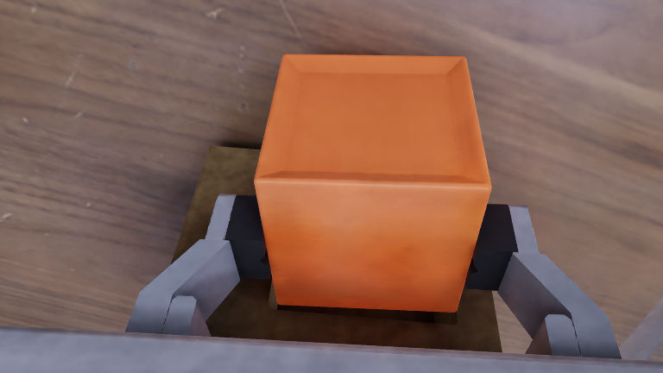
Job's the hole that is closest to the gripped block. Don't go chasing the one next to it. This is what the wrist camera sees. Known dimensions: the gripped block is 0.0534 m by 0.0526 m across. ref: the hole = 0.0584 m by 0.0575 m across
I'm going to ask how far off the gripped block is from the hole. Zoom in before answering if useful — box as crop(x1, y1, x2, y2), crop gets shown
crop(190, 10, 550, 370)
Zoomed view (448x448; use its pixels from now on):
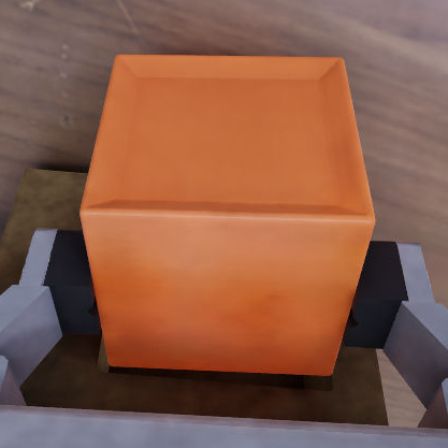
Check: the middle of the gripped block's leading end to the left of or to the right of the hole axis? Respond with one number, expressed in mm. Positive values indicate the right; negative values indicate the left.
0.8
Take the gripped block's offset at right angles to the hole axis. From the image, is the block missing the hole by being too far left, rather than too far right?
No
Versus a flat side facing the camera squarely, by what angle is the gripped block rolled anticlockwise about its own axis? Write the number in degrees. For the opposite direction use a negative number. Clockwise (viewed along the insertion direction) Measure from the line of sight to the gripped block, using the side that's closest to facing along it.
0.7
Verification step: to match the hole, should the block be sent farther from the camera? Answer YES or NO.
YES
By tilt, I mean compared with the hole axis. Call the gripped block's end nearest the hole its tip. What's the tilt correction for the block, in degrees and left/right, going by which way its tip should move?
4.5° left
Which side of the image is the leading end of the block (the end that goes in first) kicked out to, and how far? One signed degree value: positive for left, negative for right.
-4.5°
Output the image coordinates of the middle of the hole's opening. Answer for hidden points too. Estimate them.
(217, 288)
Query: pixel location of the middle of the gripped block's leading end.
(221, 285)
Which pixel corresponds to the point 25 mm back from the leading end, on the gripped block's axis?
(223, 220)
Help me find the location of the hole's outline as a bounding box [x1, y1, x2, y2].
[96, 204, 333, 391]
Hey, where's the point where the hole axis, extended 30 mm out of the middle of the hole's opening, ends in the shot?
(229, 212)
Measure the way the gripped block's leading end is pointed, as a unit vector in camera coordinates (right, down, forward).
[0.03, 0.69, 0.73]
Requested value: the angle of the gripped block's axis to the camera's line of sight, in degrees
37.6
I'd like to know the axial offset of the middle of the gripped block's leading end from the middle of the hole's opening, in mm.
5.3
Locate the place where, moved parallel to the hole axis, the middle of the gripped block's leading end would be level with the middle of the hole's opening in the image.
(218, 297)
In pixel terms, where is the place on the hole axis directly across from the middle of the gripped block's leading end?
(219, 276)
